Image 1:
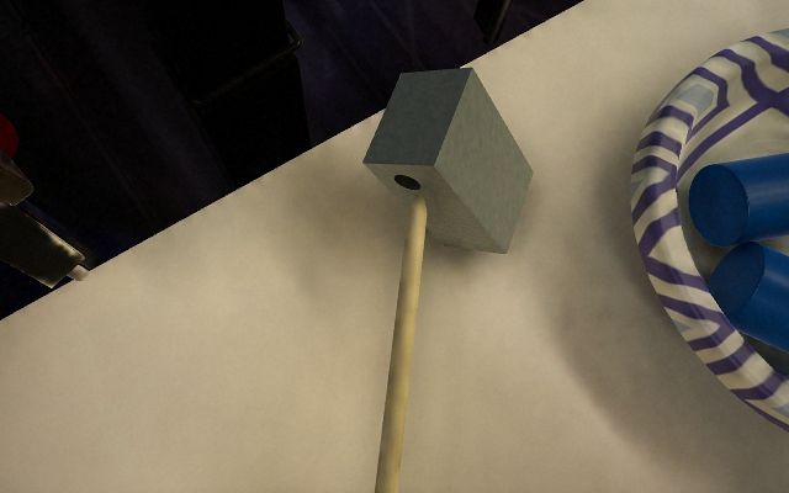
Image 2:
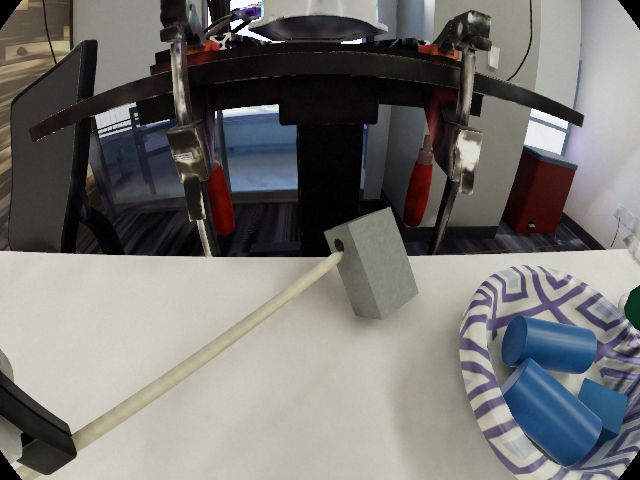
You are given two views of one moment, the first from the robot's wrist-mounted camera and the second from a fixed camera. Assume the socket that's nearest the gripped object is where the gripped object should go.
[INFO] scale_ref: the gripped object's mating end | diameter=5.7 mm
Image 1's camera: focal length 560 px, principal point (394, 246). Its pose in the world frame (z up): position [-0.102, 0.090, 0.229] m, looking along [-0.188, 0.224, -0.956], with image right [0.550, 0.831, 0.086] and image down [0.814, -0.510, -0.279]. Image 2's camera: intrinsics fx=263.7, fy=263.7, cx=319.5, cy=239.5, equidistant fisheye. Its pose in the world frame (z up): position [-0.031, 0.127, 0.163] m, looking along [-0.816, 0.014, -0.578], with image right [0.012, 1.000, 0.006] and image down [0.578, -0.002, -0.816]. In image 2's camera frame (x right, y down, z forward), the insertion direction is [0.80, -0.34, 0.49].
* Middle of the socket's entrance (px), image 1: (407, 182)
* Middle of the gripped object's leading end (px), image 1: (419, 195)
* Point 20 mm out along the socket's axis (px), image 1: (383, 242)
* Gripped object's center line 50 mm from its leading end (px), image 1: (400, 366)
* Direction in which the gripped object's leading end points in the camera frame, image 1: [0.12, -0.94, 0.32]
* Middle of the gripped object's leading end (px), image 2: (341, 253)
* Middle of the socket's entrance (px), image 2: (339, 245)
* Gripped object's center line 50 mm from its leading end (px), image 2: (272, 305)
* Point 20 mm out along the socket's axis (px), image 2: (309, 259)
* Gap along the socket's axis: 1.9 mm
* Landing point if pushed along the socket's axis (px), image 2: (344, 251)
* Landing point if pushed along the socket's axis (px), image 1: (421, 189)

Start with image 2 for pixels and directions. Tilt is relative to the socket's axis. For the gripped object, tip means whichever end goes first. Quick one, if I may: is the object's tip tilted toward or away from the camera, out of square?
Away

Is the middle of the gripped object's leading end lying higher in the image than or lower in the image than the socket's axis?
Lower

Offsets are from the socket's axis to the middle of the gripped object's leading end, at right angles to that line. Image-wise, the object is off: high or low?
Low

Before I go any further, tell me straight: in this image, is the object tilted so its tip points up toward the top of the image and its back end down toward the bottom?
Yes

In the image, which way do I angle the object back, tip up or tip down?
Tip down

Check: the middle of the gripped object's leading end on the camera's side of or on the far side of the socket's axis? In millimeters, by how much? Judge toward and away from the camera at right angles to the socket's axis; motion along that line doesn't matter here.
Camera's side, 2.3 mm

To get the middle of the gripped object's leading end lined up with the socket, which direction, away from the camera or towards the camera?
Away

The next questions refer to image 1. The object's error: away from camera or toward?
Away from the camera.

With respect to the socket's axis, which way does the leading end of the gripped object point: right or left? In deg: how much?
Left, 14 degrees

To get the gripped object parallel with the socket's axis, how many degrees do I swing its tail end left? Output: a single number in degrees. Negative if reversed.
14
